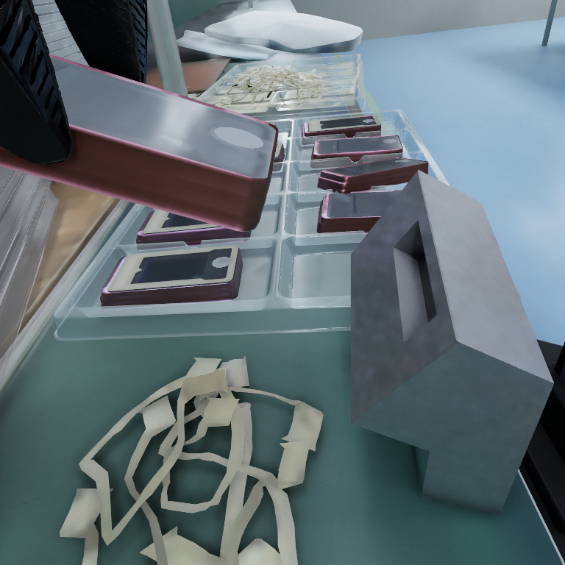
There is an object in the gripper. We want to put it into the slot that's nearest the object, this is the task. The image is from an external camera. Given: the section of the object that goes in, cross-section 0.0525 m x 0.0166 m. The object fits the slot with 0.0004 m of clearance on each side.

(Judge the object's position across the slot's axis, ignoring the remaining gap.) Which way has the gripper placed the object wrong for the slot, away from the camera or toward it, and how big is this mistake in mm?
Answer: Toward the camera, 11.0 mm.
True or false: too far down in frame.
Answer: False
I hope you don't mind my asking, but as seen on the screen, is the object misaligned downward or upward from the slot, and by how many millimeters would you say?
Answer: Upward, 10.7 mm
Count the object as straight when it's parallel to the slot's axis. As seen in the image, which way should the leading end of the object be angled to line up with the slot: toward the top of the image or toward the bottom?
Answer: bottom
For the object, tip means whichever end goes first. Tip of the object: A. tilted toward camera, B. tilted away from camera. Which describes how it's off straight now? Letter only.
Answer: A
